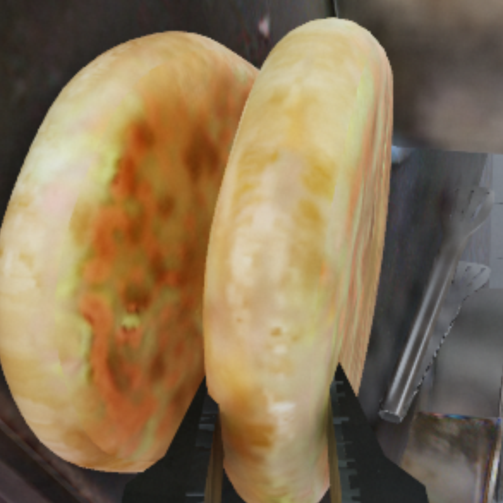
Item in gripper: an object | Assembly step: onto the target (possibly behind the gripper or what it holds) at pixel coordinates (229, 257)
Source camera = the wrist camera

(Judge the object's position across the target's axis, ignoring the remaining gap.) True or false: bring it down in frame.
True
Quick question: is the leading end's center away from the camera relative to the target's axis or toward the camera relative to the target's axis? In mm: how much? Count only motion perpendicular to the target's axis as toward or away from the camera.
away, 1 mm
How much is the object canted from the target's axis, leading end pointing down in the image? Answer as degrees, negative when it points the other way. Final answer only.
1
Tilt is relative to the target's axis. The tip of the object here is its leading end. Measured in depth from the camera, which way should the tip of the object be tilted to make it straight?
Away from the camera
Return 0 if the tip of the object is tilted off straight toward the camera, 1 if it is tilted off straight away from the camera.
0
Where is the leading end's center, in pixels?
(275, 256)
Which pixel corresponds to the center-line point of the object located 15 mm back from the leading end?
(331, 263)
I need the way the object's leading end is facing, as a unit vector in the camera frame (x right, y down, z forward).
[-0.96, -0.12, 0.27]
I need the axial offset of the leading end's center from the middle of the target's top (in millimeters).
13 mm
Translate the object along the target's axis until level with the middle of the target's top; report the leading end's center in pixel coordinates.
(232, 250)
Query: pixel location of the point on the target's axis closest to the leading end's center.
(272, 263)
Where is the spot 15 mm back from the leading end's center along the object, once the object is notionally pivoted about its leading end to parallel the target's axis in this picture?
(328, 264)
